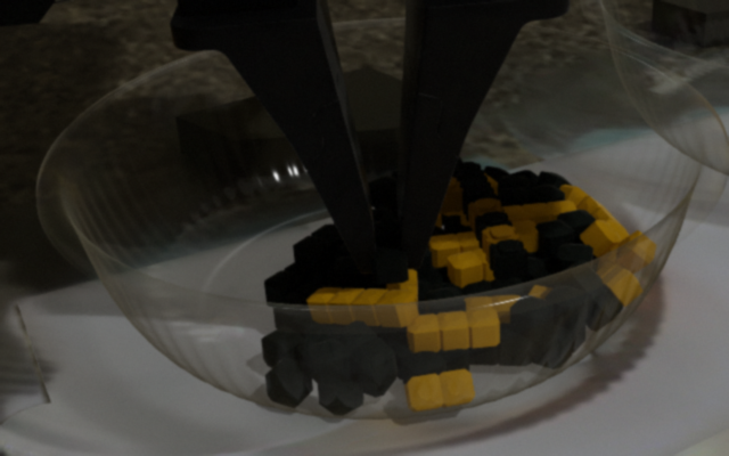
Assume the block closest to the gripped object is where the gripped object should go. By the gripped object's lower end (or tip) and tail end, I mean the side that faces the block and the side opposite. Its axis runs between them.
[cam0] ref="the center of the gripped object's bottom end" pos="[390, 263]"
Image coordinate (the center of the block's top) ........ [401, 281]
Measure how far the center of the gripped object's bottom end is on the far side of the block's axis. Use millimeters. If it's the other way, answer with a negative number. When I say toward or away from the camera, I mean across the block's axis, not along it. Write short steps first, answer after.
Lower end at [390, 263], block at [401, 281]
Gap along the axis ≈ 7.0 mm
Pushed straight on, it lands at [391, 288]
Its miss has a component of 6.0 px towards the camera
Scale that way ≈ 2.17 px/mm
Offset = 6.0 / 2.17 = 2.8 mm
Answer: -2.8

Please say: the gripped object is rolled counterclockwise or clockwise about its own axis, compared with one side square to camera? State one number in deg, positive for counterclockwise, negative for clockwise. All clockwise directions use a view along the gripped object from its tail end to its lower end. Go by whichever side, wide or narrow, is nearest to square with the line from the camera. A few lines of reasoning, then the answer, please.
Across its lower end, its midline runs from [372, 264] to [407, 262]
Square to the camera, that would run from [372, 265] to [407, 262]
So it's rolled about 1° clockwise
Answer: -1

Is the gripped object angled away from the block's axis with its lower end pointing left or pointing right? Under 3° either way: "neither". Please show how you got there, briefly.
Lower end at [390, 263]
10 mm back along its center line: [386, 225]
If it were straight, that would be at [387, 227]
The difference has a component of 0.7 px left
At about 4.23 px/mm, that's 0.7 / 4.23 = 0.2 mm
Its tail end leans asin(0.2 / 10) = 1° that way, so its lower end points right
Answer: neither

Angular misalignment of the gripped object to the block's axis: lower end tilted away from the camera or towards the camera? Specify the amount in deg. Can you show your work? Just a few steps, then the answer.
If it were straight, the gripped object would be seen about 59° from end-on
It's seen about 66° from end-on
Its tail end leans 66 - 59 = 7° away from the camera, so its lower end points towards the camera
Answer: towards, 7°

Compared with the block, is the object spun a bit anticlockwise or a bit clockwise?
anticlockwise

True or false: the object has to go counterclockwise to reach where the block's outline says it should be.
False.

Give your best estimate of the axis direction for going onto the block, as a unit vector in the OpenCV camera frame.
[0.07, 0.87, 0.49]

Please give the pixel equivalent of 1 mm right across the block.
4.1
